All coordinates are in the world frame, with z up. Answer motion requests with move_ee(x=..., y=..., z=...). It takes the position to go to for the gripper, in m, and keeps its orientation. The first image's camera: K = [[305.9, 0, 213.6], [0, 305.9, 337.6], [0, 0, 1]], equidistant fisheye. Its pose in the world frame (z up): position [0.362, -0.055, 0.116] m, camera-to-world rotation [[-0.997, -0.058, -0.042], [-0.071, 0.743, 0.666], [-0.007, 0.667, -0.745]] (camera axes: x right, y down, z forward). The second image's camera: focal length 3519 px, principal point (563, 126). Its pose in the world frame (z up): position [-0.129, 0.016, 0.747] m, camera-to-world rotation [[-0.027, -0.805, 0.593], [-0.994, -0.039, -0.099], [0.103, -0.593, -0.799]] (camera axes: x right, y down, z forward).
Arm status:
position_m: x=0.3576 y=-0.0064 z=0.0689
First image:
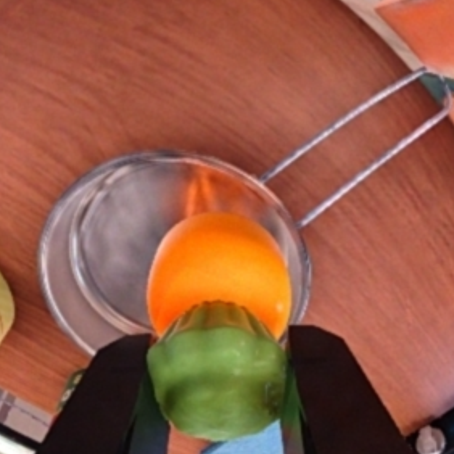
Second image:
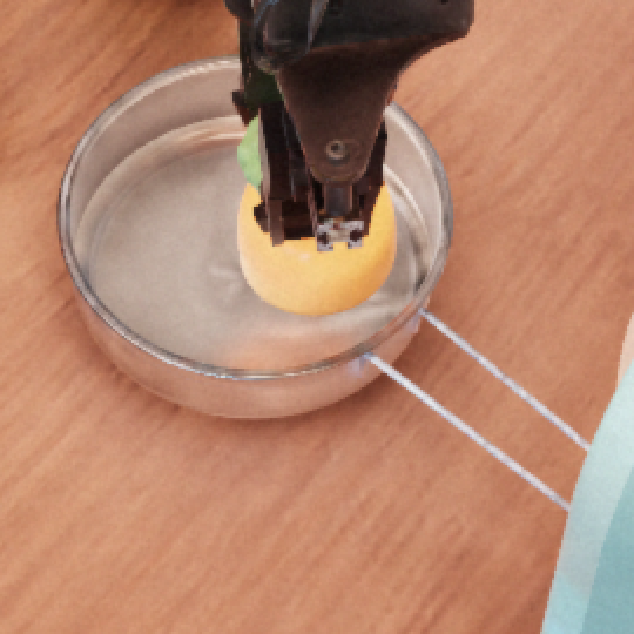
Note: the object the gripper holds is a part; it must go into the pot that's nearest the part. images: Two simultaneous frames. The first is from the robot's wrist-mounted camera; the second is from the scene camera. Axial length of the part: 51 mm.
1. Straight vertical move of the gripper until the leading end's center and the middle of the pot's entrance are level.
move_ee(x=0.3576, y=-0.0064, z=0.0631)

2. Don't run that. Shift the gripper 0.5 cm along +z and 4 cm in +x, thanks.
move_ee(x=0.3976, y=-0.0064, z=0.0739)
